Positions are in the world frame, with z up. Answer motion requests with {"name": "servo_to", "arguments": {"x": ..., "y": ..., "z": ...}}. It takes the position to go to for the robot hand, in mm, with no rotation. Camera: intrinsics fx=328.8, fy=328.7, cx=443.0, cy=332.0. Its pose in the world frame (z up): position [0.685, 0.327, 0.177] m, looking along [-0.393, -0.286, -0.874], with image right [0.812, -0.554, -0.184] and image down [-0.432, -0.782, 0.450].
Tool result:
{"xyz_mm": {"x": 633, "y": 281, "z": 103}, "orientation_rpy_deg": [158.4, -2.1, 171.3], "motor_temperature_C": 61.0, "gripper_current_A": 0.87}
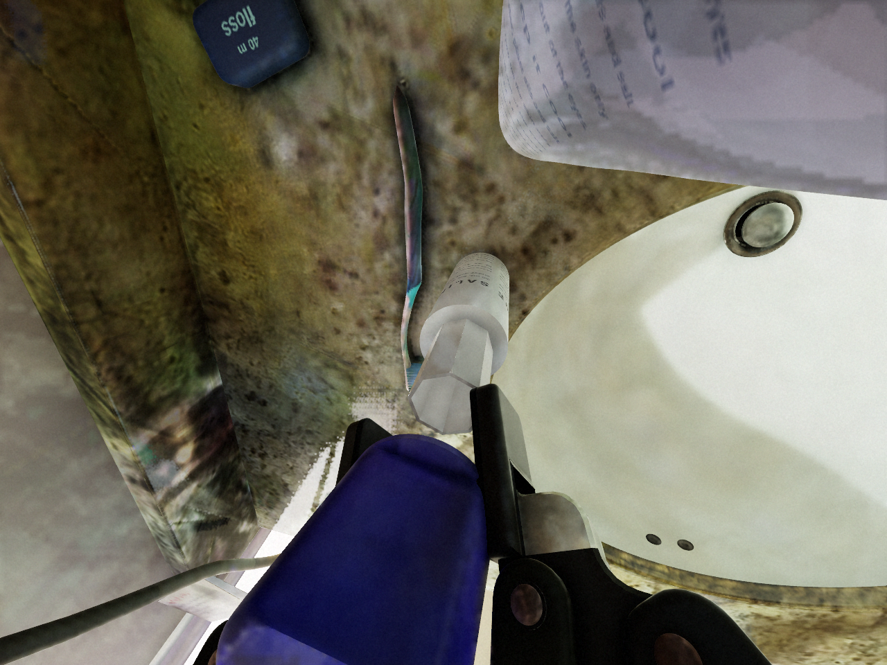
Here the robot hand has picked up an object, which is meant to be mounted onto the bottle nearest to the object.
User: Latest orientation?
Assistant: [158.4, -2.1, 171.3]

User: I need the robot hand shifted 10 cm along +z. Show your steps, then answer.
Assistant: Now at {"x": 633, "y": 281, "z": 103}
Move by {"x": 0, "y": 0, "z": 100}
x: 633 + 0 = 633
y: 281 + 0 = 281
z: 103 + 100 = 203
So: {"name": "servo_to", "arguments": {"x": 633, "y": 281, "z": 203}}

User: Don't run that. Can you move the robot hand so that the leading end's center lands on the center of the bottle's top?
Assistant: {"name": "servo_to", "arguments": {"x": 638, "y": 286, "z": 76}}
